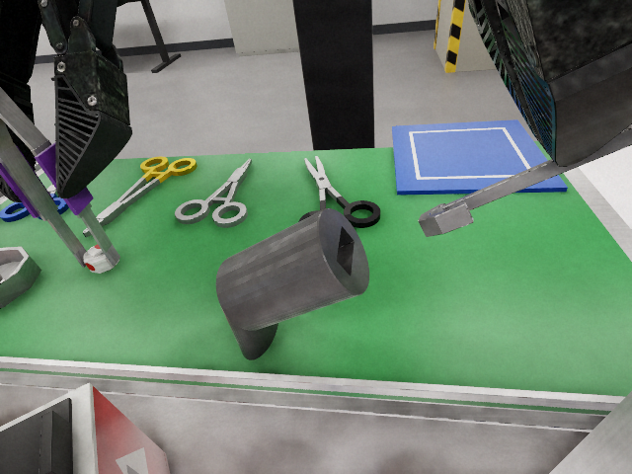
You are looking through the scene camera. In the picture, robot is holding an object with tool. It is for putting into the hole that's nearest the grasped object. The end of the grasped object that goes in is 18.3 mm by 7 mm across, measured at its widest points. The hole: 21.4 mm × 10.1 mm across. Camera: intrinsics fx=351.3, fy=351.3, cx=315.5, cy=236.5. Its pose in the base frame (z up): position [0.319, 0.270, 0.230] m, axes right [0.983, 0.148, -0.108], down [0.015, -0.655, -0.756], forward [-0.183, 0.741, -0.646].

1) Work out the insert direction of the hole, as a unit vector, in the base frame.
[-0.86, 0.00, -0.51]
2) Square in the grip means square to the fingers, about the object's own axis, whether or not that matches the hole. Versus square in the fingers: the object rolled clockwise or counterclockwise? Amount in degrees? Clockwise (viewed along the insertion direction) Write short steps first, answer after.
Across its leading end, its midline runs from (418, 217) to (427, 234)
Square in the fingers, that would run from (418, 219) to (427, 232)
So it's rolled about 25° clockwise
=> 25° clockwise
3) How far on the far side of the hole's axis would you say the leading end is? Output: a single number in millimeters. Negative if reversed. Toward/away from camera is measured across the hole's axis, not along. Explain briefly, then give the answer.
Leading end at (423, 225), hole at (345, 250)
Gap along the axis ≈ 32.2 mm
Pushed straight in, it lands at (350, 255)
Its miss has a component of 2.4 px farther from the camera
Scale that way ≈ 1.02 px/mm
Offset = 2.4 / 1.02 = 2.4 mm
=> 2.4
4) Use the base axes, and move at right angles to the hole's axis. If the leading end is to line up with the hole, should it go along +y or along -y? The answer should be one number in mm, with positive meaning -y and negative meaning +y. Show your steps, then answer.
Move down in the image ≈ -2.8 mm, along [0.40, -0.60, -0.69]
Move farther from the camera ≈ -2.3 mm, along [0.31, 0.80, -0.52]
y: -2.8 × -0.6 + -2.3 × 0.8 = -0.2 mm
=> 0.2
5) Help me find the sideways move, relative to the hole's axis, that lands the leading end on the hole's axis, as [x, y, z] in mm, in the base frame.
[-1.8, -0.2, 3.1]
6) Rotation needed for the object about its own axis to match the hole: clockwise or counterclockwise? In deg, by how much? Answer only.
25° counterclockwise
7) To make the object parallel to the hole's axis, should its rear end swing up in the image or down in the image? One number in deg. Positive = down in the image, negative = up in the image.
0
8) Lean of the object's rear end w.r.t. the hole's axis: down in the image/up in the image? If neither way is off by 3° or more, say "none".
none
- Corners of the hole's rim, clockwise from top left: (341, 225), (354, 240), (350, 276), (336, 260)
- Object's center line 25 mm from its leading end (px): (492, 197)
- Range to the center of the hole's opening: 14.6 cm
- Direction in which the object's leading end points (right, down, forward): [-0.79, 0.37, 0.48]
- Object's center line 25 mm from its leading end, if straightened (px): (492, 197)
